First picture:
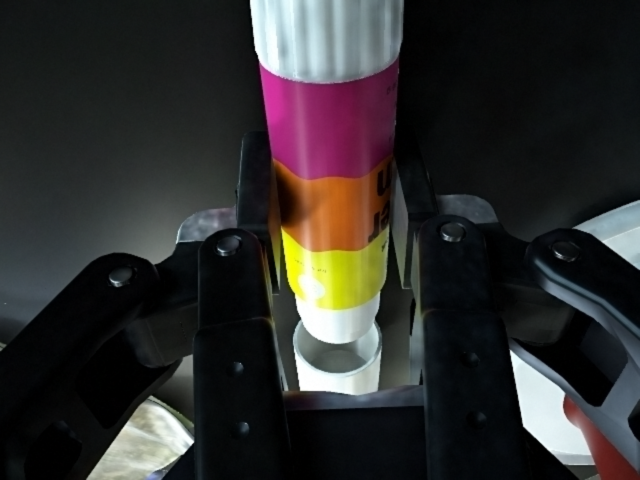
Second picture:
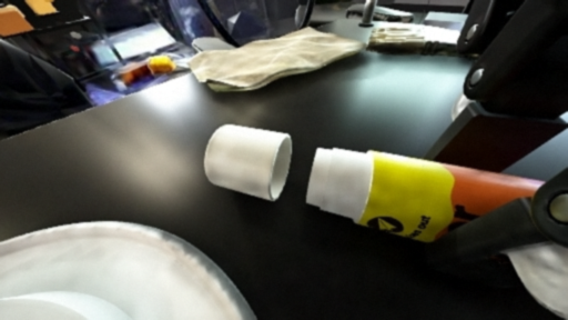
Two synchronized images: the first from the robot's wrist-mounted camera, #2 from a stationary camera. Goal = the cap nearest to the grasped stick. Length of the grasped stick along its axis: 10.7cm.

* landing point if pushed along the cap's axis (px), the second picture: (281, 168)
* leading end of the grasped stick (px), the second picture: (311, 174)
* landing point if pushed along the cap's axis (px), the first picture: (339, 337)
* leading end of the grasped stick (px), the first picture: (338, 313)
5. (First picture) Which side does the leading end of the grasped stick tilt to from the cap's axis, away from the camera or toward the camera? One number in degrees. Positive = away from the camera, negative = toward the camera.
-0.4
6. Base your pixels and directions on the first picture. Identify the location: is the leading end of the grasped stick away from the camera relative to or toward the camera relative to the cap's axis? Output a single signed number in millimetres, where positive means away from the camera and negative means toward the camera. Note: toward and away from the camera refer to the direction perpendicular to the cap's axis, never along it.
-0.2
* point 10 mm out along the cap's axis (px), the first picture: (336, 319)
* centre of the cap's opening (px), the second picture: (282, 167)
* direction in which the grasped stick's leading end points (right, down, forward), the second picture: [-0.95, -0.20, 0.23]
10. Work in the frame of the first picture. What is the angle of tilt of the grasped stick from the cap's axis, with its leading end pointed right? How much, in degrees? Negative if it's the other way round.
+0.4
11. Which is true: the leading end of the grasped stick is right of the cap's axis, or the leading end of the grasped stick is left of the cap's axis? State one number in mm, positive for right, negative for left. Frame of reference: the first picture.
+0.5
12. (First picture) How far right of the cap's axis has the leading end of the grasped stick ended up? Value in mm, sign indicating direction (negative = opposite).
+0.5
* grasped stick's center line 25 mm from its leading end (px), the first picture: (336, 260)
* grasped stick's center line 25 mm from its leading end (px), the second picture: (373, 188)
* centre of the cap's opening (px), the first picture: (337, 337)
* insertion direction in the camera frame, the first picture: [0.04, 0.71, 0.70]
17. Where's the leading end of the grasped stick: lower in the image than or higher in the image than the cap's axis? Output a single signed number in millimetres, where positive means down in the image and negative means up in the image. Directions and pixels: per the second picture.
+0.3
